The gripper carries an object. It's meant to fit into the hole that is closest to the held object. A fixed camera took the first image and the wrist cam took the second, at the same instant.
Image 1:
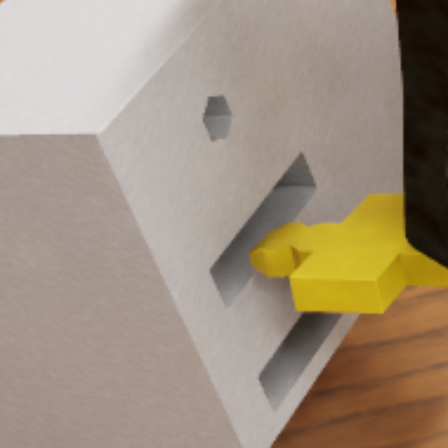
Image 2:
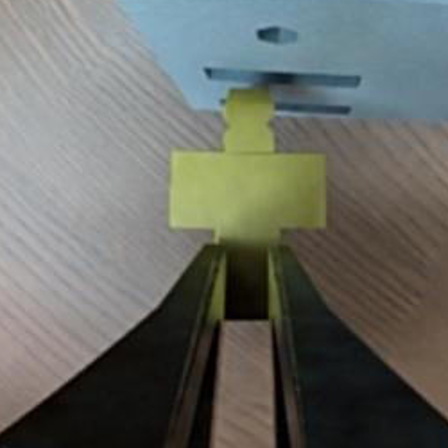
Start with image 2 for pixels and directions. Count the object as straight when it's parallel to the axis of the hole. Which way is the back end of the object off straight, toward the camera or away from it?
Away from the camera, by 3°.
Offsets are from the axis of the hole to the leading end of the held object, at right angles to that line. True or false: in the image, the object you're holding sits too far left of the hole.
True
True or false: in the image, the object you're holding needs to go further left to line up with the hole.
False
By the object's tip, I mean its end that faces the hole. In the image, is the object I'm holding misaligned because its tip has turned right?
No
